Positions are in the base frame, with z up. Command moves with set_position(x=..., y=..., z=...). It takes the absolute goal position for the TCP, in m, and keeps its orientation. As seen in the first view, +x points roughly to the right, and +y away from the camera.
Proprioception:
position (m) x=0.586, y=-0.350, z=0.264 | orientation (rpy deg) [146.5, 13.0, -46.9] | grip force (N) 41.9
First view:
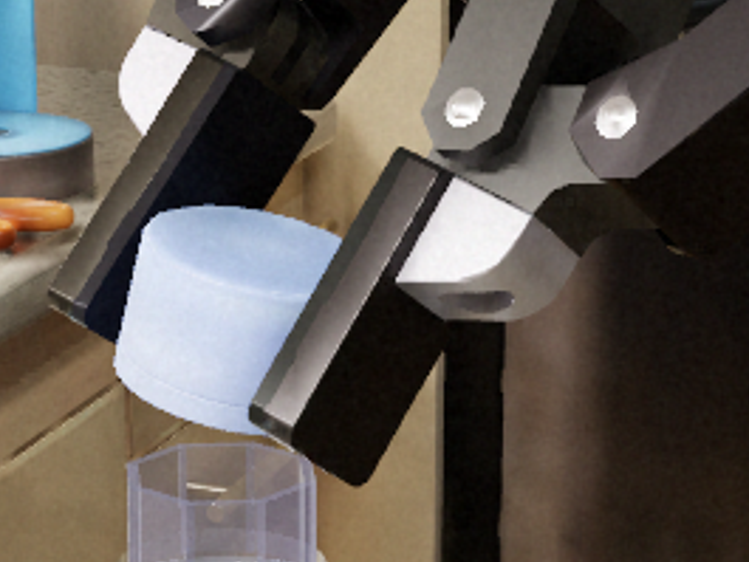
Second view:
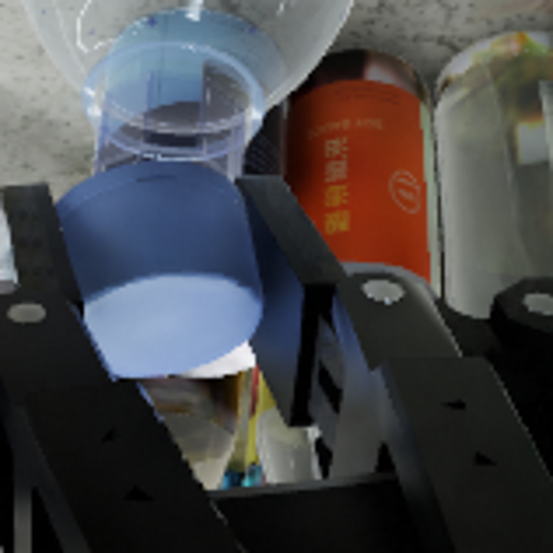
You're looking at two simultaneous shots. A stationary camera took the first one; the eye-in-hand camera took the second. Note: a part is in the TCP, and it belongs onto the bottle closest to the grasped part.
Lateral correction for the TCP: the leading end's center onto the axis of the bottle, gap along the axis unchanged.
set_position(x=0.584, y=-0.356, z=0.264)

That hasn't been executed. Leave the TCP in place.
set_position(x=0.586, y=-0.350, z=0.264)
